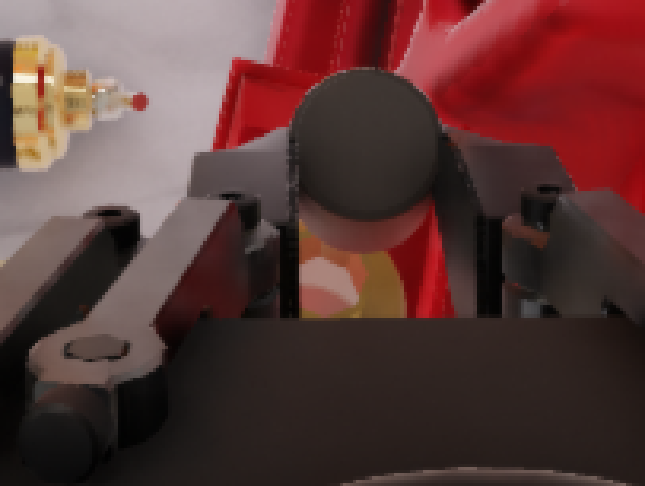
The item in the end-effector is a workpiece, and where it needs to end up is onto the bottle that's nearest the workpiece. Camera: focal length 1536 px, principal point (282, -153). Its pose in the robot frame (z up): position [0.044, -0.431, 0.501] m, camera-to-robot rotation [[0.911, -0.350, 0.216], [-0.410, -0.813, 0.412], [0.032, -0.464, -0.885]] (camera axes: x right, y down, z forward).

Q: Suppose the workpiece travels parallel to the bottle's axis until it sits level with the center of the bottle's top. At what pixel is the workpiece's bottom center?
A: (344, 239)
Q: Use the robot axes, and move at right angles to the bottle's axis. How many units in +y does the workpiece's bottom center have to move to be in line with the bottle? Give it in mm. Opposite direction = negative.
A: -4
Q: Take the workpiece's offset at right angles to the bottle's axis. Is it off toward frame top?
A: Yes
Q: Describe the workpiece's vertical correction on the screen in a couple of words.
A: Move it down
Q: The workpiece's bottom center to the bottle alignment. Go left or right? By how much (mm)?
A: Left, 4 mm
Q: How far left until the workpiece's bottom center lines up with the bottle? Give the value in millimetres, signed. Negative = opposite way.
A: 4
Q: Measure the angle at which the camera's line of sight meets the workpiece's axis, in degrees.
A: 13.8 deg
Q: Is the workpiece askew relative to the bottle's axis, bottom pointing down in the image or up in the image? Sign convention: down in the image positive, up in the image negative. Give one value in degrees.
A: -1.8
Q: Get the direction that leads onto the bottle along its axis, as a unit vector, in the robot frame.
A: [0.00, 0.00, -1.00]
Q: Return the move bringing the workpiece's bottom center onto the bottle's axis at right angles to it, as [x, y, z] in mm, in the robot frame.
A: [-5.7, -4.0, 0.0]
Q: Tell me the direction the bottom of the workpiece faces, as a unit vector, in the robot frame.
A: [0.05, 0.01, -1.00]
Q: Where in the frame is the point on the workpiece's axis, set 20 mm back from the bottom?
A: (365, 147)
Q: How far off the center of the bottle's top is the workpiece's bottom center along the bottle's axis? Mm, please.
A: Can't tell exactly when looking along the axis: about 31 to 59 mm. A look from the side would settle it.
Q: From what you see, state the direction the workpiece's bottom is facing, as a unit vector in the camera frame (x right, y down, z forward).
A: [0.01, 0.44, 0.90]
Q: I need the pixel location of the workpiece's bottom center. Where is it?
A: (361, 181)
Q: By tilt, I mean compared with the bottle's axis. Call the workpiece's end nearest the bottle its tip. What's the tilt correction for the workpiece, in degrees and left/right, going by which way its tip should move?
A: 2.5° left
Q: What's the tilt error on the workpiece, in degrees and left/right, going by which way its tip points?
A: 2.5° right
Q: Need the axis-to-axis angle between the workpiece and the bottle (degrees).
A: 3.0 deg
